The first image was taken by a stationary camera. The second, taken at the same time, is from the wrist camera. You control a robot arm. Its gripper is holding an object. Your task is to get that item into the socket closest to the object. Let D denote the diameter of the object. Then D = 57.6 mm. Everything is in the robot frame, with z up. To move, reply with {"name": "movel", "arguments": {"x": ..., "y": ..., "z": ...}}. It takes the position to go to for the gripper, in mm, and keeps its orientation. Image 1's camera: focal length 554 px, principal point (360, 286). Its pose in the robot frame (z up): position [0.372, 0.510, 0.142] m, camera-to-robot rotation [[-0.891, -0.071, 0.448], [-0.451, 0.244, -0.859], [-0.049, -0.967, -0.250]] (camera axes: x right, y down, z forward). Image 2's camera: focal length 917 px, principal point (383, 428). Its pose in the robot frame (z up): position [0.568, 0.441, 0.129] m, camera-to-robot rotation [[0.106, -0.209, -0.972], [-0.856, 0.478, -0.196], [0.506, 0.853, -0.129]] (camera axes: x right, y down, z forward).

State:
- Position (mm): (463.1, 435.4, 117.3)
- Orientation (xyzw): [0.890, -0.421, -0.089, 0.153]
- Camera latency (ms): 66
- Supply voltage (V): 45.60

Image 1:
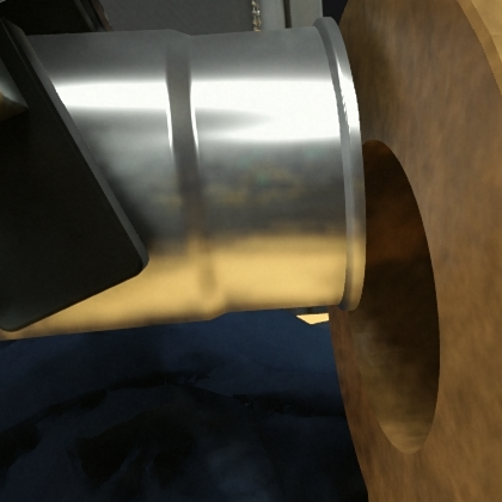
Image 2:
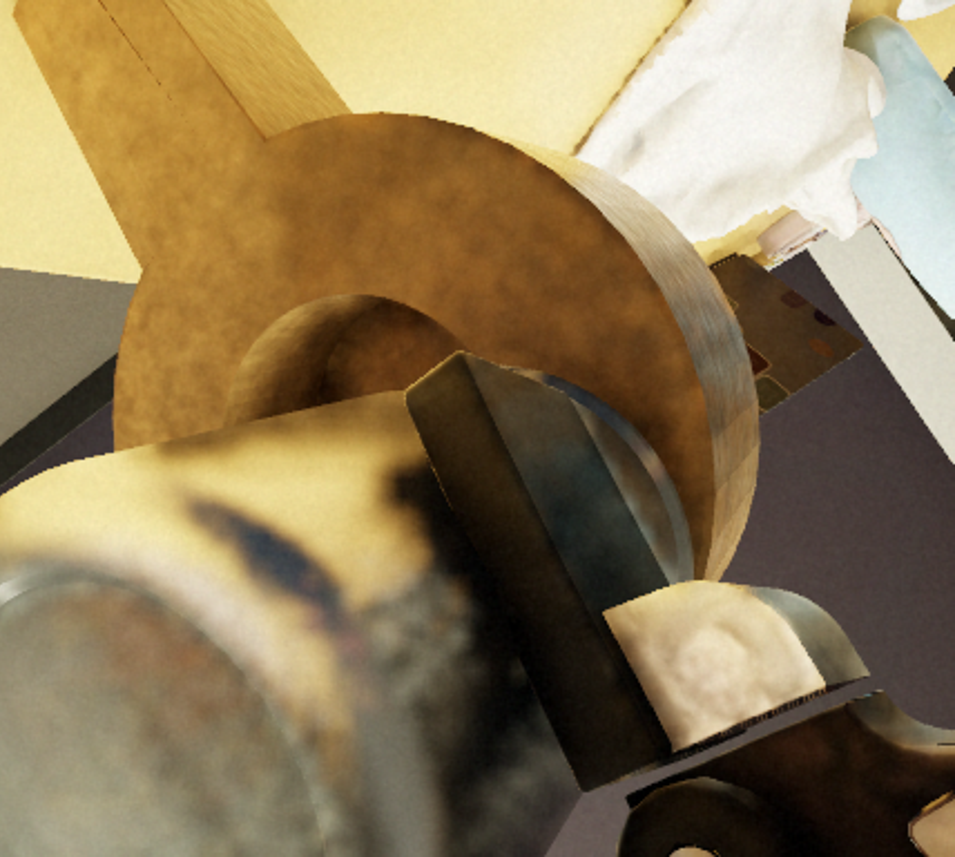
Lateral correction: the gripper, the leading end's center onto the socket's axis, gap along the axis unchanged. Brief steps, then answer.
Now at (463.1, 435.4, 117.3)
Move by (-10.9, 12.1, -23.2)
x: 463.1 - 10.9 = 452.2
y: 435.4 + 12.1 = 447.5
z: 117.3 - 23.2 = 94.1
Answer: {"name": "movel", "arguments": {"x": 452.2, "y": 447.5, "z": 94.1}}
